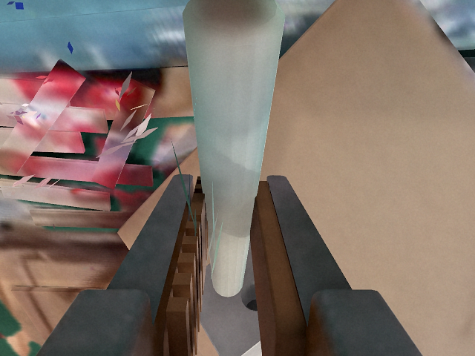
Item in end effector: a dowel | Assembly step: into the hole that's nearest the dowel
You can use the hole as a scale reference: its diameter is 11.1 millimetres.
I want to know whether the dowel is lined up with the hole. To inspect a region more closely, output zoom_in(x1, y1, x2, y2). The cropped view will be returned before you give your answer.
zoom_in(150, 200, 280, 330)
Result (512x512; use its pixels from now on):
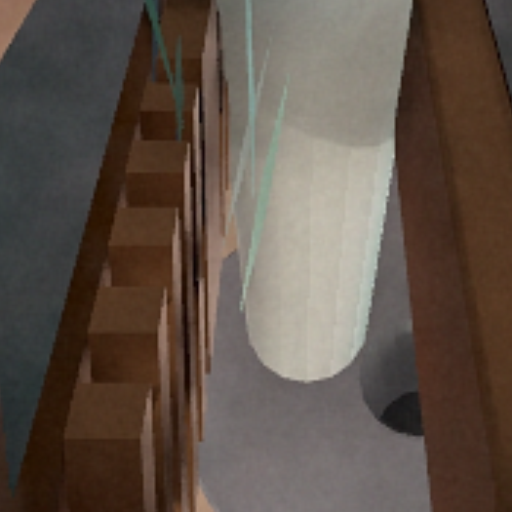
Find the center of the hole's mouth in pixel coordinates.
[417, 375]
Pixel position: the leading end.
[307, 322]
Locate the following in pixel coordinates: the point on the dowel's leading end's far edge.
[296, 263]
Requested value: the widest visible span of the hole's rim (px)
119 px
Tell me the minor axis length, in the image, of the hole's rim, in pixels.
115 px
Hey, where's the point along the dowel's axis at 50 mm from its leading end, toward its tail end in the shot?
[313, 66]
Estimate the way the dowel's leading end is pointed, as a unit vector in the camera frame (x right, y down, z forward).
[-0.03, 0.55, 0.84]
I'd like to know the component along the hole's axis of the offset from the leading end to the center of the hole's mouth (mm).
15 mm
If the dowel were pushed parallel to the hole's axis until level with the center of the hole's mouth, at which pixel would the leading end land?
[323, 378]
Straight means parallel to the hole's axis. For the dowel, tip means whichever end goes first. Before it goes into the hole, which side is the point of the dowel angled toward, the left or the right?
It's angled toward the left.
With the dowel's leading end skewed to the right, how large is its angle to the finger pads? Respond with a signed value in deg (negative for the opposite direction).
0
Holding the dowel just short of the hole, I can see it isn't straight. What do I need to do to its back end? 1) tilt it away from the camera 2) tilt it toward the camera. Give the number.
1
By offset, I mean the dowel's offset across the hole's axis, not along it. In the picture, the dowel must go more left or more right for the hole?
More right
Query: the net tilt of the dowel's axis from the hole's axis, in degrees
8°
